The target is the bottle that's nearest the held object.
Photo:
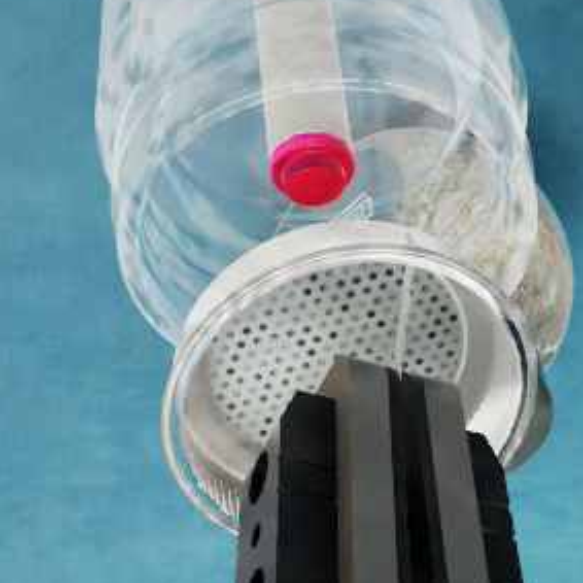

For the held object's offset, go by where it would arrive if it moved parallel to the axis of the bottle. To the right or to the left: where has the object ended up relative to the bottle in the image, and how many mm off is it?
To the left, 1.2 mm
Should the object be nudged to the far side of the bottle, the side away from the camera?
No
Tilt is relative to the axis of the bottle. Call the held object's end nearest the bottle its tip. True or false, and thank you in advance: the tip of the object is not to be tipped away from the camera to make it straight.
True
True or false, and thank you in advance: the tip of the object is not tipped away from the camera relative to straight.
False
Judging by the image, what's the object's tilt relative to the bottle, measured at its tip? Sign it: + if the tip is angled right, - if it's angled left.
-7°
